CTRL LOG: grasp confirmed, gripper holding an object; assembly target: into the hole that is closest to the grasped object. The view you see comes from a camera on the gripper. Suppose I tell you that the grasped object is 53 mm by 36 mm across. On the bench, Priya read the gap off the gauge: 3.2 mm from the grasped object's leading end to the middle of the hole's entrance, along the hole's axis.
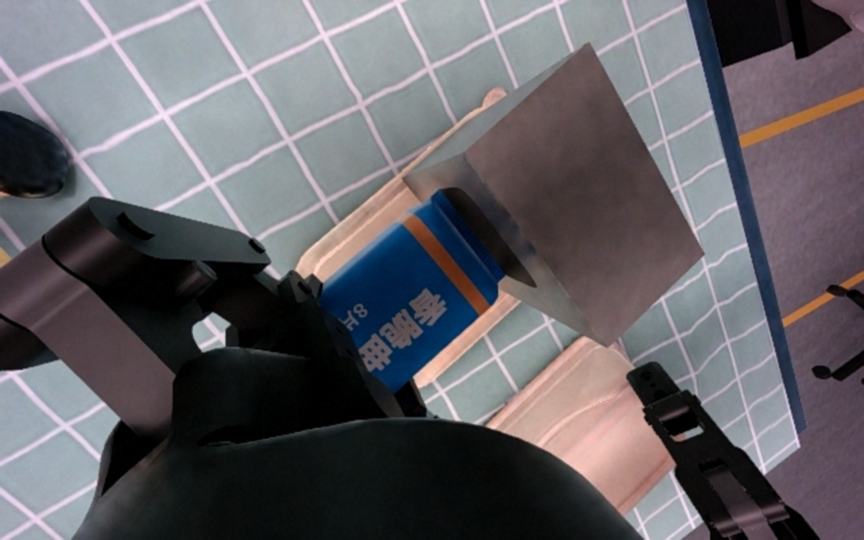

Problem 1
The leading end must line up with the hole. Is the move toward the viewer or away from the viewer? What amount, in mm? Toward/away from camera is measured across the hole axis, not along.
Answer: Unclear from this view: probably between 7.0 mm toward and 4.0 mm away. I'd look again from closer, or from another side.

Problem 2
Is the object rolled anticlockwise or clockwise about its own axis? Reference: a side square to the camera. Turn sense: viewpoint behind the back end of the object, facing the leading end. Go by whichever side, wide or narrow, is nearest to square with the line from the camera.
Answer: Clockwise

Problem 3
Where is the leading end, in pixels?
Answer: (474, 234)

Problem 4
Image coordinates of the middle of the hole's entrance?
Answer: (486, 237)

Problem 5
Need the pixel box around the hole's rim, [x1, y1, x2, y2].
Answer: [435, 185, 543, 292]

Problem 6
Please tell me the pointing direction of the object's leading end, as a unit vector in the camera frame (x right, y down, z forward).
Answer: [0.75, -0.66, 0.07]

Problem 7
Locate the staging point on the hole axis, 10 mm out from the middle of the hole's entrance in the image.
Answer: (469, 252)

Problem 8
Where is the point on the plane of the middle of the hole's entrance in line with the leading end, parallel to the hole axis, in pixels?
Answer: (479, 229)

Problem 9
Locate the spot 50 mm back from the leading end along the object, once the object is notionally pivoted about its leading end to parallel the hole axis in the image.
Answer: (391, 309)
